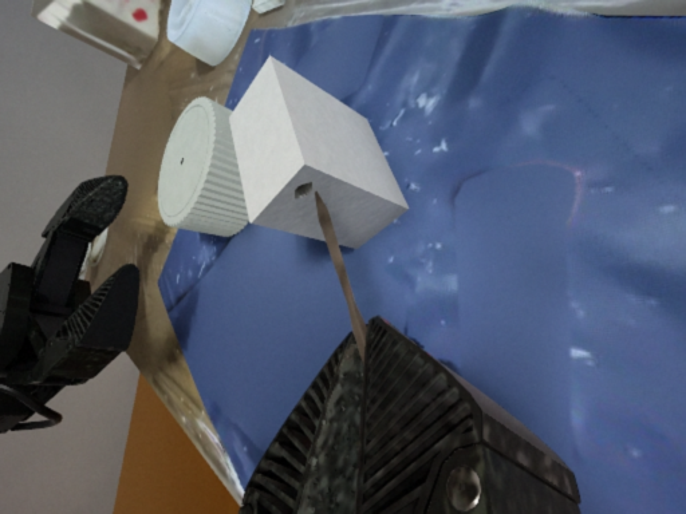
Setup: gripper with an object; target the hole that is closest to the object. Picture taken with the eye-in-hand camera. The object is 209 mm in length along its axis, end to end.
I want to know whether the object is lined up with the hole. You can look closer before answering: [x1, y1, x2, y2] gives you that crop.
[230, 140, 370, 280]
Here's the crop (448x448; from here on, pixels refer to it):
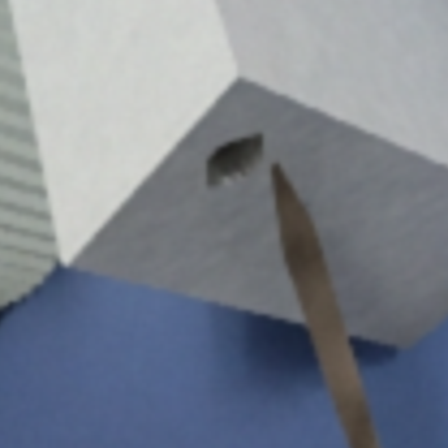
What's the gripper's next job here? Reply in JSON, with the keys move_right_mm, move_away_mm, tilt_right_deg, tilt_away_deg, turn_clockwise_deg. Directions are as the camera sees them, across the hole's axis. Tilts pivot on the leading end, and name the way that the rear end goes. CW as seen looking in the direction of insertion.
{"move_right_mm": -3.9, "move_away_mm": -2.5, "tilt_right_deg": 0, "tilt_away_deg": 1, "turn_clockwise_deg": 0}
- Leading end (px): (274, 165)
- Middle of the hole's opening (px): (234, 161)
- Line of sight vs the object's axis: 50.4 deg
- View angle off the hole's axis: 50.7 deg
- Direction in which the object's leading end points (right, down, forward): [-0.28, -0.84, 0.47]
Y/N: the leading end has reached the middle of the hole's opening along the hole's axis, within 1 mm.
Yes
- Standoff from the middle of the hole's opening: 0.1 mm
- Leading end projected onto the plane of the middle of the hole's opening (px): (274, 164)
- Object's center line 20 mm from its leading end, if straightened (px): (324, 318)
